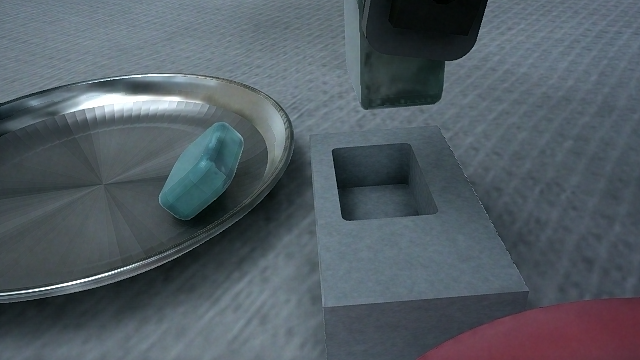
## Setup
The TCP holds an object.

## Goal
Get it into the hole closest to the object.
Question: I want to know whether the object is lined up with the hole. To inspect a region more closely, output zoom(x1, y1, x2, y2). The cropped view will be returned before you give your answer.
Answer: zoom(270, 0, 500, 230)
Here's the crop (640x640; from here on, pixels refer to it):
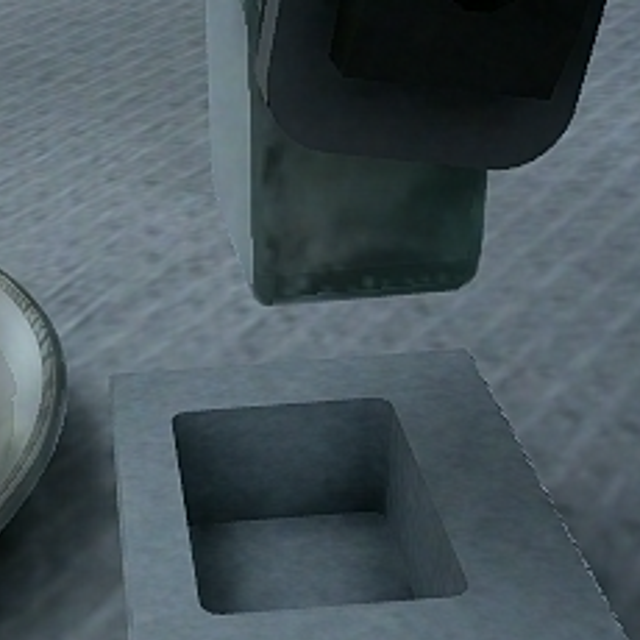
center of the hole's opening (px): (305, 494)
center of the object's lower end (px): (333, 242)
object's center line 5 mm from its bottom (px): (333, 188)
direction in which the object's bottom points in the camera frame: [0.06, 0.84, 0.53]
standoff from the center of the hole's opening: 26.6 mm
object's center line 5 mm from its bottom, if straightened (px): (334, 188)
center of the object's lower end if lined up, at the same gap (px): (308, 243)
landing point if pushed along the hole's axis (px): (327, 493)

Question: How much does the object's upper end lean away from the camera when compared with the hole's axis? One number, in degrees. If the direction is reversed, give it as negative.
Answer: 1

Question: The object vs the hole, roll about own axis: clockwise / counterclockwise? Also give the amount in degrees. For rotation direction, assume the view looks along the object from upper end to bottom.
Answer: counterclockwise, 1°

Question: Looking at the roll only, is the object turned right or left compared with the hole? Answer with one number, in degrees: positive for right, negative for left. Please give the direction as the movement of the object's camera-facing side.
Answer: 1

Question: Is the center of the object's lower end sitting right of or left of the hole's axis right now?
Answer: right

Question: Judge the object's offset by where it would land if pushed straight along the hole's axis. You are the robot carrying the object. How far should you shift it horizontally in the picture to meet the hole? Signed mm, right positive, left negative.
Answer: -2.2 mm
